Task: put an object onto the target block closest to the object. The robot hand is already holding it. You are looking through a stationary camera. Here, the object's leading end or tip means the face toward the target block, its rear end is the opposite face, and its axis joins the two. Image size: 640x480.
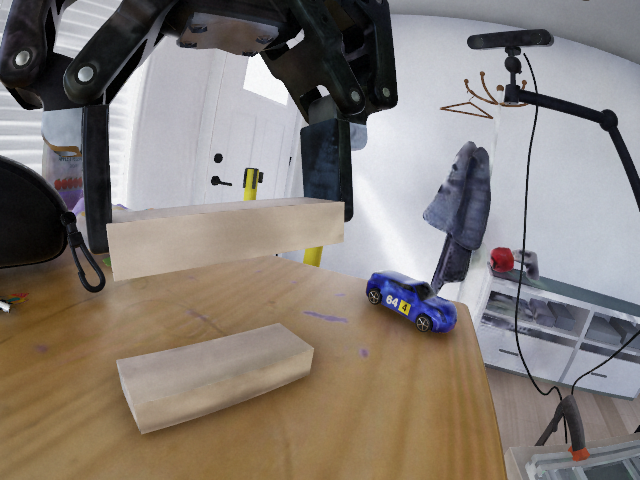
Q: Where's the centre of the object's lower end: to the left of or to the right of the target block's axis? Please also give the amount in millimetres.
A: right, 1.9 mm
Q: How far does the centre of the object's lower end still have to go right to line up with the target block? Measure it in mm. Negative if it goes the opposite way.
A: -1.9
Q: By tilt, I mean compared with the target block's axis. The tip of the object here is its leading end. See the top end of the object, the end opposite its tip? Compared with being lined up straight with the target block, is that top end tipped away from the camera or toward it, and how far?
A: Away from the camera, 3 degrees.
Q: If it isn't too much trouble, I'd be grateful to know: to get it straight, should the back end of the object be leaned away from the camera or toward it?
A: Toward
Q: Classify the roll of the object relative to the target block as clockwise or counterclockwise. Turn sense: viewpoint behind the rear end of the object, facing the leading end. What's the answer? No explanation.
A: clockwise
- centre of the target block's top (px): [220, 357]
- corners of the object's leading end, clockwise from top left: [113, 259], [304, 231], [344, 242], [114, 282]
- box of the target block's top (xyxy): [115, 321, 315, 406]
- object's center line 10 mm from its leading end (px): [228, 220]
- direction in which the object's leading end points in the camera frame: [-0.01, 0.98, 0.22]
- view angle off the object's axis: 76°
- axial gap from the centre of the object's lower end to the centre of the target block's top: 42.3 mm
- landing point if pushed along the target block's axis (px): [225, 358]
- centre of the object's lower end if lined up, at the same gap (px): [224, 250]
